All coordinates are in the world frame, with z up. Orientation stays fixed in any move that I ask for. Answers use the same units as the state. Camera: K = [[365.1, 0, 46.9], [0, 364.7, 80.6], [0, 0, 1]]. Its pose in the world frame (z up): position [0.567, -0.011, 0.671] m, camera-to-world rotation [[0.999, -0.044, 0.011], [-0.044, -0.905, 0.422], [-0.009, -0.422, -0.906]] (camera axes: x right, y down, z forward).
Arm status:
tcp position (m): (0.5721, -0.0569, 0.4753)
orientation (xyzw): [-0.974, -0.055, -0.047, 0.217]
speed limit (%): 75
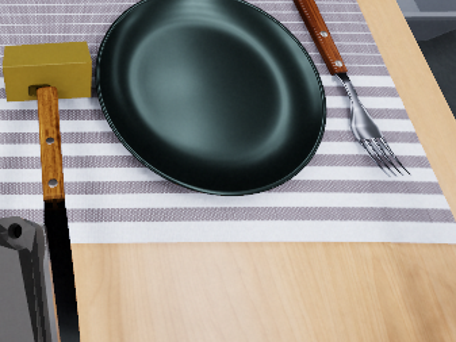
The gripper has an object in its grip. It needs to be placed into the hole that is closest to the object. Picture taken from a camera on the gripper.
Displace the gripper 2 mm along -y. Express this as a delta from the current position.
(0.0000, -0.0020, 0.0000)
